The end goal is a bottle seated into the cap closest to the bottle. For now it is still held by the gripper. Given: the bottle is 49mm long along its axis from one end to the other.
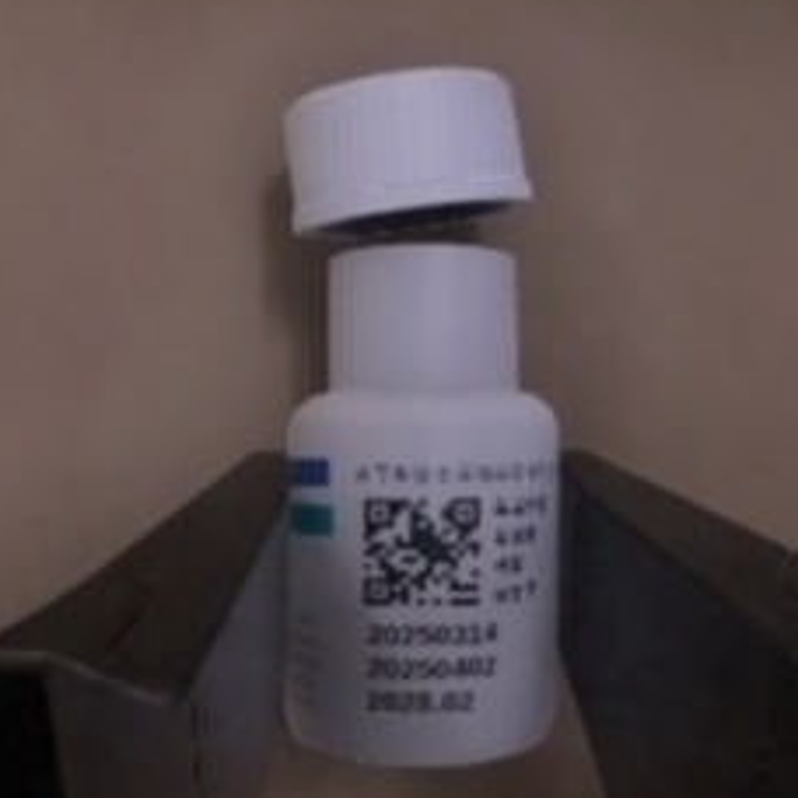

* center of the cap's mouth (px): [413, 219]
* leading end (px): [422, 262]
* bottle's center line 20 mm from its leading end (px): [423, 459]
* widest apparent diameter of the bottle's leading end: 185 px
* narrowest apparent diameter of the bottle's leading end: 35 px
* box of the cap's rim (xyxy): [312, 201, 514, 235]
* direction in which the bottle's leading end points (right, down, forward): [0.01, -0.98, 0.19]
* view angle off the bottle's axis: 79.1 degrees
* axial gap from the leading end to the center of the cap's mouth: 5 mm
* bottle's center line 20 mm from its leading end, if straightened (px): [447, 456]
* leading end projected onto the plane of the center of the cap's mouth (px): [416, 218]

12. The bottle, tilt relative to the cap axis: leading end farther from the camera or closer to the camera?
farther

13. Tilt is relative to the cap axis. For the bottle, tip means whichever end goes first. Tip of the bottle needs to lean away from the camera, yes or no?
No

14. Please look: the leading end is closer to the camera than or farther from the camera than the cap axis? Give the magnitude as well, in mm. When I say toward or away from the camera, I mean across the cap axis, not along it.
Can't tell exactly from this view: somewhere between 4 mm closer and 12 mm farther. A closer look or another angle would help.
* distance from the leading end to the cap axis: 0 mm
